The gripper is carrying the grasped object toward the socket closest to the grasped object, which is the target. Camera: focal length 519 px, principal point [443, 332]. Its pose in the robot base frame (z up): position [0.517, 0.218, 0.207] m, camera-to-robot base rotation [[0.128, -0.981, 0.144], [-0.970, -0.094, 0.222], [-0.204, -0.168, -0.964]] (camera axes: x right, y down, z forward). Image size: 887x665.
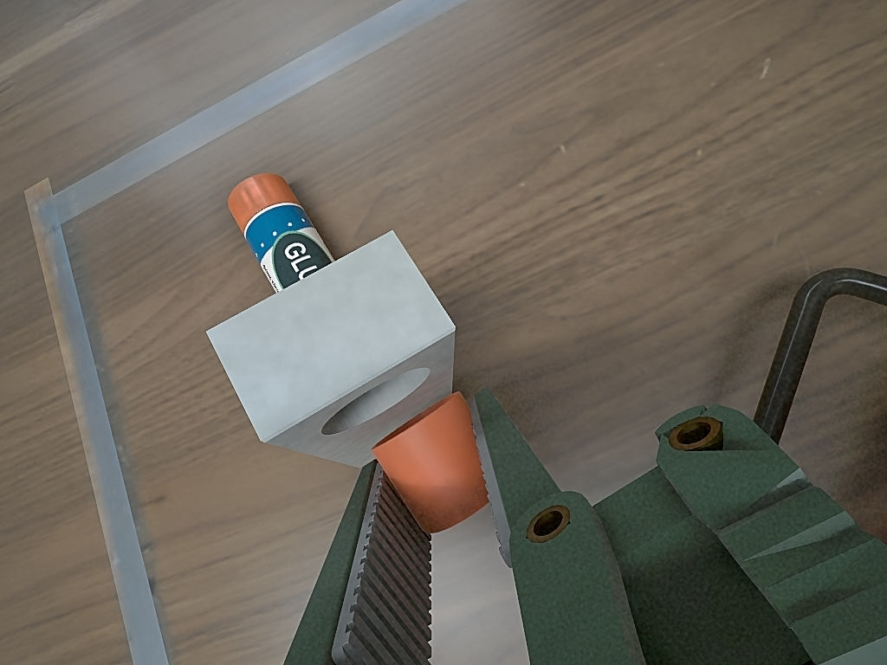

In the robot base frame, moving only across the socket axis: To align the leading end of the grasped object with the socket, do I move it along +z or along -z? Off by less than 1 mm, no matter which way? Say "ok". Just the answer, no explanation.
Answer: +z

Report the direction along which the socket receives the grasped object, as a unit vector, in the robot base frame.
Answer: [0.77, 0.64, 0.00]

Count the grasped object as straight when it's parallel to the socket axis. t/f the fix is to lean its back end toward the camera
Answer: true

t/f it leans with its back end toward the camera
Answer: false

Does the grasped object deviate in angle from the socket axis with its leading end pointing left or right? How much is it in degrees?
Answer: left, 2°

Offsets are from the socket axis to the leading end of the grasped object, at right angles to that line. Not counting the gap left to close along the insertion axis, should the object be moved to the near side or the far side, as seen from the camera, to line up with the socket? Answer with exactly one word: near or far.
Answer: near

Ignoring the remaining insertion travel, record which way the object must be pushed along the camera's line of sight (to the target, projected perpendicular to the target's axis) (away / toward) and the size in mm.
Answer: Toward, 18.1 mm

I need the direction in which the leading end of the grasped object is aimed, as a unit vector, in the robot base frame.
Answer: [0.76, 0.62, 0.20]

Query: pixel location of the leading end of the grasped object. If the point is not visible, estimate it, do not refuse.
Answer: [415, 419]

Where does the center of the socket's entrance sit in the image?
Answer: [377, 401]

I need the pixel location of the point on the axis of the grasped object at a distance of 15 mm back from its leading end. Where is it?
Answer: [446, 468]

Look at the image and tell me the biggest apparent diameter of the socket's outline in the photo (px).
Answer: 125 px

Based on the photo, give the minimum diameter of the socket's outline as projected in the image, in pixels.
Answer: 26 px

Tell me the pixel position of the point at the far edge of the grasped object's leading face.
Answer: [412, 417]

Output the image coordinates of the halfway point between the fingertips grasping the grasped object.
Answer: [448, 465]

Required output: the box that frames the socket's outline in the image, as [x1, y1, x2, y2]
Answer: [321, 367, 430, 434]

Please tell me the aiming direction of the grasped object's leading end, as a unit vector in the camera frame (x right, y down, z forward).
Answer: [-0.54, -0.84, 0.05]

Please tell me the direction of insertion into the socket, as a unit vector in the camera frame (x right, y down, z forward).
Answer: [-0.52, -0.81, 0.25]

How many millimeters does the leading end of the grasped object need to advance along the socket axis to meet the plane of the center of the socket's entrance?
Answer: 5.4 mm

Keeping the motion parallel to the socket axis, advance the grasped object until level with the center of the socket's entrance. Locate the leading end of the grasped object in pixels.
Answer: [405, 401]

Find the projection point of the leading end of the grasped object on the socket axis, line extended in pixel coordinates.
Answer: [389, 422]
